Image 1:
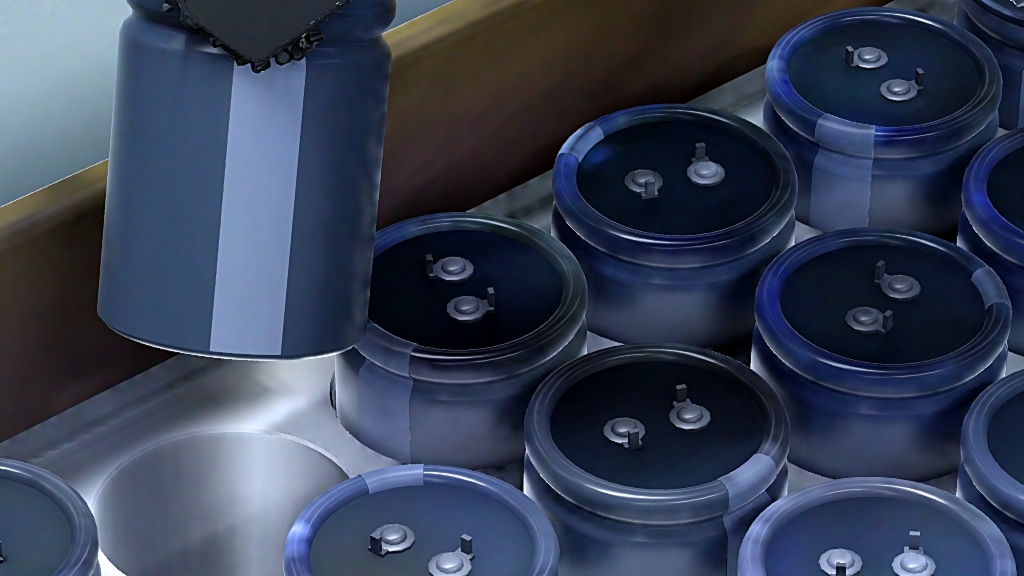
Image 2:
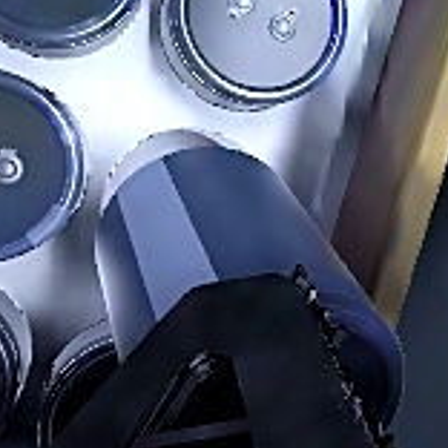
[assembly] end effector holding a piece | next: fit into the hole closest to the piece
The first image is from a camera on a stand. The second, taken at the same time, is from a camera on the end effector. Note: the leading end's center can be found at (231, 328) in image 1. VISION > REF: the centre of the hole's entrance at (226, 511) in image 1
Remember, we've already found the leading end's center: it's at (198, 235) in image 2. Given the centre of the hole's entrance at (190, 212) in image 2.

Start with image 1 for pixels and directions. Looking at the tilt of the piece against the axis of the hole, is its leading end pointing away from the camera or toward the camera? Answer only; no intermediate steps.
toward
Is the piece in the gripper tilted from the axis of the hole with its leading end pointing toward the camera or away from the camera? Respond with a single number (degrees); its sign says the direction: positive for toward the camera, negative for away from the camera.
+23
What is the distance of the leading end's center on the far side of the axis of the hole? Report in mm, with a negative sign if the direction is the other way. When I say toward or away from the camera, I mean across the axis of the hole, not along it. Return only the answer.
-0.7
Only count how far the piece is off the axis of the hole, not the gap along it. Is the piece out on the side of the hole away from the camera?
No
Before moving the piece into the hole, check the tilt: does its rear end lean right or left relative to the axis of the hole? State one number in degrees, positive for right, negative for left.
+8
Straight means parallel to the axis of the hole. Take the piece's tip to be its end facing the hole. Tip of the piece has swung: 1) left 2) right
1
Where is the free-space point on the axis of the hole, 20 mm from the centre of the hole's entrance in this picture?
(221, 403)
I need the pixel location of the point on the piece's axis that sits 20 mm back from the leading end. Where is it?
(243, 191)
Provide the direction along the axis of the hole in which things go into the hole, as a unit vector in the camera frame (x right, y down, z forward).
[0.00, 0.81, 0.59]
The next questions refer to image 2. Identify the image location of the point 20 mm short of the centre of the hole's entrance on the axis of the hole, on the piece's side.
(200, 223)
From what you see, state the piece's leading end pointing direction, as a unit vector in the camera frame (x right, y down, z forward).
[-0.39, -0.46, 0.80]
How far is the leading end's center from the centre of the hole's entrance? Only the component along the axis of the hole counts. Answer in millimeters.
33.7 mm
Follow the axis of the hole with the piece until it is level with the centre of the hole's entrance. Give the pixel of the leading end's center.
(181, 215)
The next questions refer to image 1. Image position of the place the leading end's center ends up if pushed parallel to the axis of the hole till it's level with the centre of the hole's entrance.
(240, 513)
